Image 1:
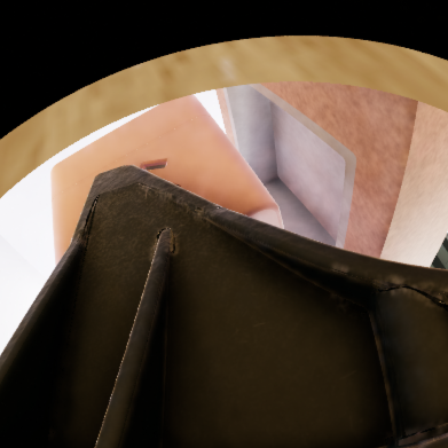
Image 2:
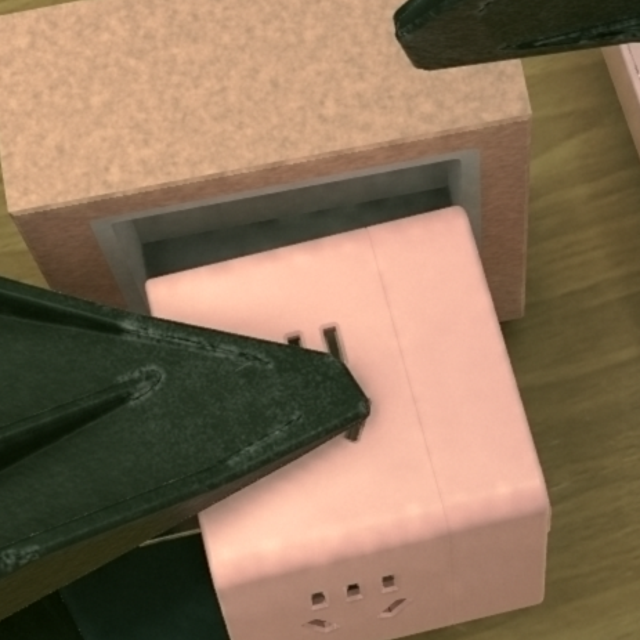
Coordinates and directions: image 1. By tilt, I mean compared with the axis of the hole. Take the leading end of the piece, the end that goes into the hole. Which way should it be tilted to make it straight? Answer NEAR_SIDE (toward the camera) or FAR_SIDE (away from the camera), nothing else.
FAR_SIDE
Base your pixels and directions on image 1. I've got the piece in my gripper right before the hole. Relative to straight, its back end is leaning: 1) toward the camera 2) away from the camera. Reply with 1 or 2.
2
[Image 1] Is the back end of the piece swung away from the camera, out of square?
Yes
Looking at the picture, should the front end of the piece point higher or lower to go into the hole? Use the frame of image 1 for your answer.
lower
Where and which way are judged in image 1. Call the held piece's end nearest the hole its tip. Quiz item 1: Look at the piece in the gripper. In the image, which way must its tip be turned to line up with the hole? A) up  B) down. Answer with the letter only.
B
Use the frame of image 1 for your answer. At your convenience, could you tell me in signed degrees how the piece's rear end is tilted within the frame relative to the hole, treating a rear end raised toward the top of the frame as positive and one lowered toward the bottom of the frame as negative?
-2°
